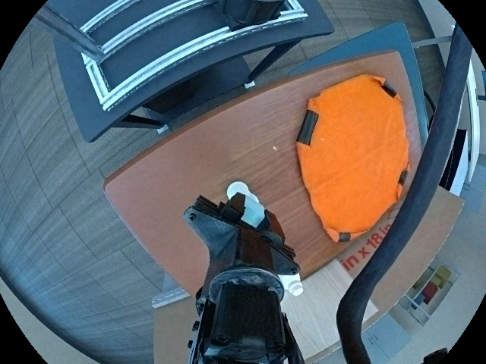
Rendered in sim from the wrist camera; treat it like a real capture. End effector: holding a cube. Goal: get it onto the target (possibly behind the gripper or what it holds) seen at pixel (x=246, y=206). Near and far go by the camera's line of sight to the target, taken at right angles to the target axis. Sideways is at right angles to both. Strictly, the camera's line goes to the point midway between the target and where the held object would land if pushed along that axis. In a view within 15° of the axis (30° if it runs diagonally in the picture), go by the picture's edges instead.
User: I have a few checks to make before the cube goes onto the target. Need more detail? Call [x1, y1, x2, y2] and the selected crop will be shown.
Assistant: [190, 160, 290, 260]
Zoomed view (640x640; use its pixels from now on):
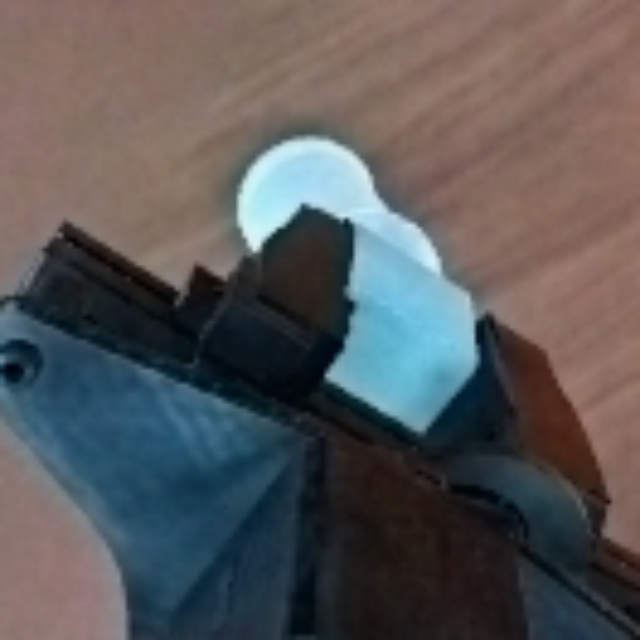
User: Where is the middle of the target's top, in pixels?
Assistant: (361, 294)
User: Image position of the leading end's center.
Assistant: (370, 310)
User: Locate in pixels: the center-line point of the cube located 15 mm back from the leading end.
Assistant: (366, 353)
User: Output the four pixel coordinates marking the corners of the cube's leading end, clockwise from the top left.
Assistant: (349, 213), (475, 293), (388, 400), (266, 325)
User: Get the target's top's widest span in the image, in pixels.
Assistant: 173
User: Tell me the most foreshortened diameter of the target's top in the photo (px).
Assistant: 154
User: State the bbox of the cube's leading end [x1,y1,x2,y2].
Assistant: [266, 213, 475, 400]
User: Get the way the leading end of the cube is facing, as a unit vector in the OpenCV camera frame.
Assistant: [0.06, -0.31, 0.95]
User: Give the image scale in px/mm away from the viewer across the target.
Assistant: 5.2
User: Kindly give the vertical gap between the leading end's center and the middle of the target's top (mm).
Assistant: 6.4
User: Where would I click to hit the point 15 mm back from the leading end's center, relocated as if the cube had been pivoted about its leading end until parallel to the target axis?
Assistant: (393, 349)
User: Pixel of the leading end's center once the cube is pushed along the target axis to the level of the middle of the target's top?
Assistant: (360, 295)
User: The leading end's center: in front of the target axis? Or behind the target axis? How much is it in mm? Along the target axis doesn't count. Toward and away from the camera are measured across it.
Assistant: 0.2 mm behind
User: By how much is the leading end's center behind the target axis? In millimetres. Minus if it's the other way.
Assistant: 0.2
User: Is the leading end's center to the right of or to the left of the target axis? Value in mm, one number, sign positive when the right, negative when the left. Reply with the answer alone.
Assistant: -0.1
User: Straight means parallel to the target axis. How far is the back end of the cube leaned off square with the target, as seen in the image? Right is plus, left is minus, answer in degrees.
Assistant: -15°
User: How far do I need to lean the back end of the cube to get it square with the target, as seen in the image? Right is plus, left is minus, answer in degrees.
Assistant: 15°
